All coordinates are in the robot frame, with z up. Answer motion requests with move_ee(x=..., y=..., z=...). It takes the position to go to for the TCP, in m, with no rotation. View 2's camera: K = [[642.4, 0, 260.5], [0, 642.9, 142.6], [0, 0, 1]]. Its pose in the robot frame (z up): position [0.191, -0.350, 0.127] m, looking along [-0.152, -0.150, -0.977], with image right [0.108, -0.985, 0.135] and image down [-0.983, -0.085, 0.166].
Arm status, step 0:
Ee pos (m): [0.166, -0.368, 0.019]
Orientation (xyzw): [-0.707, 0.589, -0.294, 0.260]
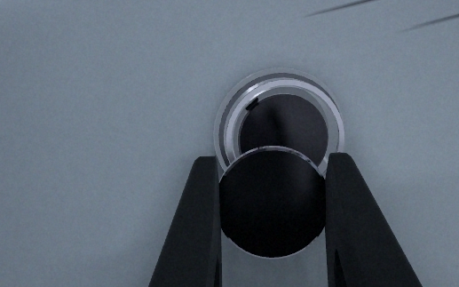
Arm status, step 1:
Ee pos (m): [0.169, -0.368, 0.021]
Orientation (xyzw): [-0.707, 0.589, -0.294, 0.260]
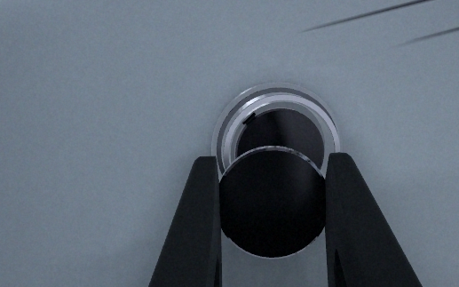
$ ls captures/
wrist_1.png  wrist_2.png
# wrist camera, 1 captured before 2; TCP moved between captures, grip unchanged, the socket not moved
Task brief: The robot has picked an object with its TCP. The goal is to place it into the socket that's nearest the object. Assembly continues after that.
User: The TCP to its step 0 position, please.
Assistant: move_ee(x=0.166, y=-0.368, z=0.019)
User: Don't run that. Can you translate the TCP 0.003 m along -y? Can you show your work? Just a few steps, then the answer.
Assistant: Now at [0.169, -0.368, 0.021]
Move by [0.000, -0.003, 0.000]
x: 0.169 + 0.000 = 0.169
y: -0.368 - 0.003 = -0.371
z: 0.021 + 0.000 = 0.021
Final answer: move_ee(x=0.169, y=-0.371, z=0.021)
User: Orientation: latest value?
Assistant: [-0.707, 0.589, -0.294, 0.260]
